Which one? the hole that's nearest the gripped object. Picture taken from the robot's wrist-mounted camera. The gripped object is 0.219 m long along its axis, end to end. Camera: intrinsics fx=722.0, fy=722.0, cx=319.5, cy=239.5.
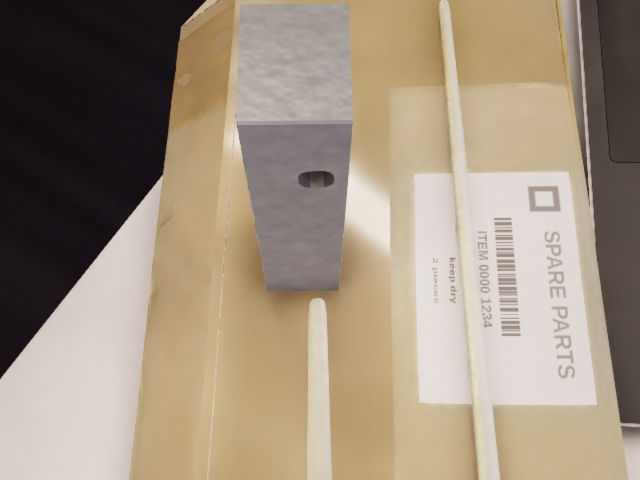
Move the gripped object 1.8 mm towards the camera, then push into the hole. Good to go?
No. That move goes the wrong way. Tilt the gripped object's tail end 15° away from the camera, pivoting on its leading end. Move the gripped object 1.8 mm away from the camera. Then push it straight in.
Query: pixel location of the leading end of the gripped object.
[317, 300]
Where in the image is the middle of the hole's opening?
[316, 179]
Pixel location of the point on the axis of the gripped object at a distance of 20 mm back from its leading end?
[318, 389]
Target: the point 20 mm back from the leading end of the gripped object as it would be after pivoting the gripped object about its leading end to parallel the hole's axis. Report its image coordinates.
[318, 398]
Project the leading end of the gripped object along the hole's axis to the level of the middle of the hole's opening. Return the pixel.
[315, 175]
